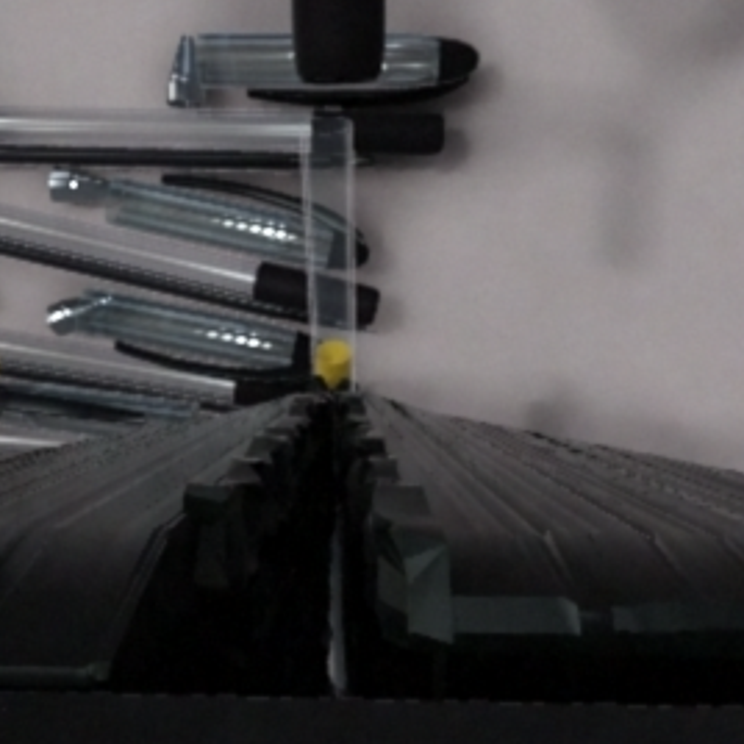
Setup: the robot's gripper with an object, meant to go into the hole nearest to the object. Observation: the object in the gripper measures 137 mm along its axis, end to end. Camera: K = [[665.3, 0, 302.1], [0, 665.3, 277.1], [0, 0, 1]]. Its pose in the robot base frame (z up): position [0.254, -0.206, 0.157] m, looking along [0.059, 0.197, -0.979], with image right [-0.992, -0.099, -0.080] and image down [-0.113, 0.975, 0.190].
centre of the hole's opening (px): (339, 79)
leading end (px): (326, 124)
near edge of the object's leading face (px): (326, 134)
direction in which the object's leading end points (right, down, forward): [-0.05, -0.83, -0.55]
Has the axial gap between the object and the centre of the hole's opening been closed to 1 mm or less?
no
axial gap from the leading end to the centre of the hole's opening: 4 mm
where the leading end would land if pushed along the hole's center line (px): (324, 80)
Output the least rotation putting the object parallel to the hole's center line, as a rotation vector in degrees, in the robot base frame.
[20, 3, 1]
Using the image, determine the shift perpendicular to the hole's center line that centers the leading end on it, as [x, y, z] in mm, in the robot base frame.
[-1.5, -0.2, 0.1]
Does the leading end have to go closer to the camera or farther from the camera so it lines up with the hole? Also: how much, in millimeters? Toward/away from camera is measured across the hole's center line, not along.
Hard to tell from this view: probably between 7 mm closer and 15 mm farther. I'd look again from closer, or from another side.
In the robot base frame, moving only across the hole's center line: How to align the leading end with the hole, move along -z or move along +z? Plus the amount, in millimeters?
Can't tell exactly from this view: probably between 11 mm -z and 10 mm +z. I'd look again from closer, or from another side.
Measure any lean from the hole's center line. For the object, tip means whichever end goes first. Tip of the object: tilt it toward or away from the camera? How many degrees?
Away, 20°
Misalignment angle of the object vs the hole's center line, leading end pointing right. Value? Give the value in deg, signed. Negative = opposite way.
0
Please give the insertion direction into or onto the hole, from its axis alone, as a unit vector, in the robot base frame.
[0.14, -0.99, 0.05]
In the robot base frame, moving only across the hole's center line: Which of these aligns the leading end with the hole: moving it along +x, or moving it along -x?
-x
